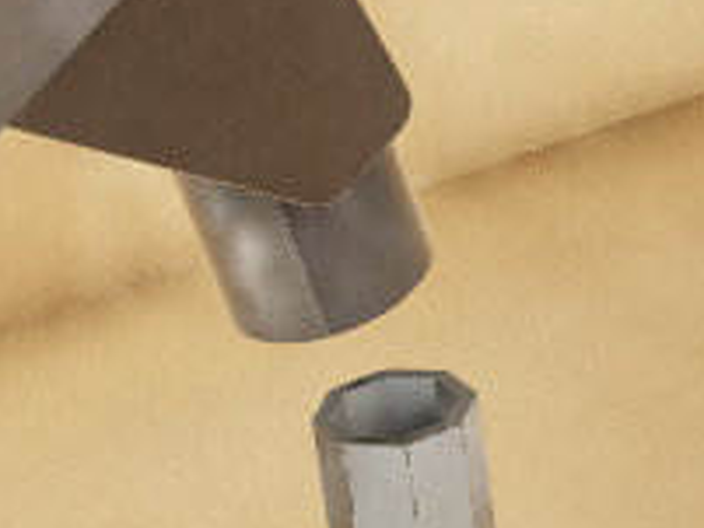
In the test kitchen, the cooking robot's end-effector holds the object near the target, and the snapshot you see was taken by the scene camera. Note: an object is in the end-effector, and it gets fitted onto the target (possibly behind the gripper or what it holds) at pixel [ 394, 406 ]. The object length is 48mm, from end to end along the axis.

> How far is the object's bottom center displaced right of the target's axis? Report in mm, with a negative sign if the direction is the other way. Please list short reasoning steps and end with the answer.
Bottom at (329,276), target at (394,406)
Gap along the axis ≈ 7.2 mm
Pushed straight on, it lands at (341,357)
Its miss has a component of 45.7 px left
Scale that way ≈ 12.83 px/mm
Offset = 45.7 / 12.83 = 3.6 mm
Answer: -3.6
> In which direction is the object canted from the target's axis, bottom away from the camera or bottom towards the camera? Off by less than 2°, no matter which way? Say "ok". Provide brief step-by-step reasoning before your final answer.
If it were straight, the object would be seen about 63° from end-on
It's seen about 59° from end-on
Its upper end leans 63 - 59 = 4° towards the camera, so its bottom points away from the camera
Answer: Away
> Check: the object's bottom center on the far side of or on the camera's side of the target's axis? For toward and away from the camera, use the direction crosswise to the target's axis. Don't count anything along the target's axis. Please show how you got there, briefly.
Bottom at (329,276), target at (394,406)
Gap along the axis ≈ 7.2 mm
Pushed straight on, it lands at (341,357)
Its miss has a component of 55.9 px away from the camera
Scale that way ≈ 6.02 px/mm
Offset = 55.9 / 6.02 = 9.3 mm
Answer: Far side
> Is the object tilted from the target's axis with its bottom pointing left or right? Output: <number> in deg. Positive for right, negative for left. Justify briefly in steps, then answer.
Bottom at (329,276)
10 mm back along its center line: (289,173)
If it were straight, that would be at (312,162)
The difference has a component of 24.6 px left
At about 12.97 px/mm, that's 24.6 / 12.97 = 1.9 mm
Its upper end leans asin(1.9 / 10) = 11° that way, so its bottom points right
Answer: 11
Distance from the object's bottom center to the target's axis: 10.0 mm
